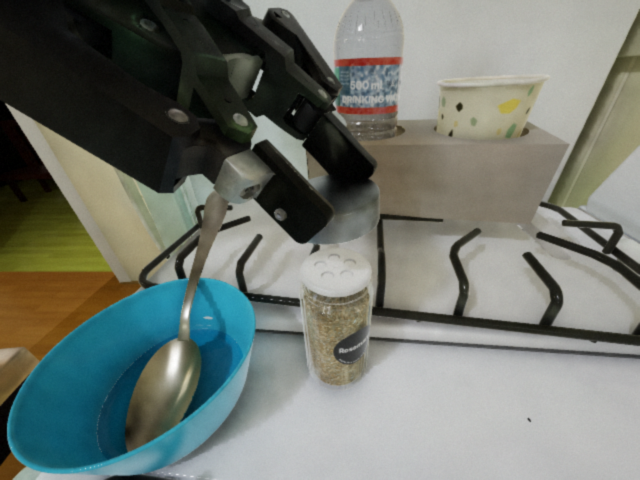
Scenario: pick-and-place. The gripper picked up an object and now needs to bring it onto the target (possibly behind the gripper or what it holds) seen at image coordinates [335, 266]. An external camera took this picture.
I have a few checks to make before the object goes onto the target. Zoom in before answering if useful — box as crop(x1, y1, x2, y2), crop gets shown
crop(230, 180, 420, 370)
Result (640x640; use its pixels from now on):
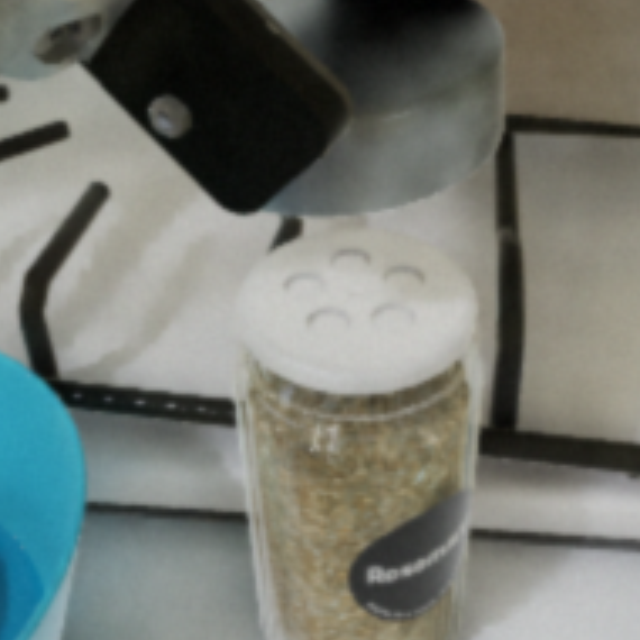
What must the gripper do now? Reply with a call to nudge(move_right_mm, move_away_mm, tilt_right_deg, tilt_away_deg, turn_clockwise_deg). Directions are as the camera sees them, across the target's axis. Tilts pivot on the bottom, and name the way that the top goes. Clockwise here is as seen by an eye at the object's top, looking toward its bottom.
nudge(1.1, -1.2, 5, 3, 0)
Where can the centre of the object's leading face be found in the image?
[346, 128]
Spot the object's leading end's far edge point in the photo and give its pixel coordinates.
[345, 60]
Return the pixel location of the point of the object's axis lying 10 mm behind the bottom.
[339, 66]
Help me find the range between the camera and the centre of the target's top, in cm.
14.1 cm
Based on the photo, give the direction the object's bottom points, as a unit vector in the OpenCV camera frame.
[0.13, 0.81, 0.57]
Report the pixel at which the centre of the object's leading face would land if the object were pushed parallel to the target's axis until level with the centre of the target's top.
[349, 286]
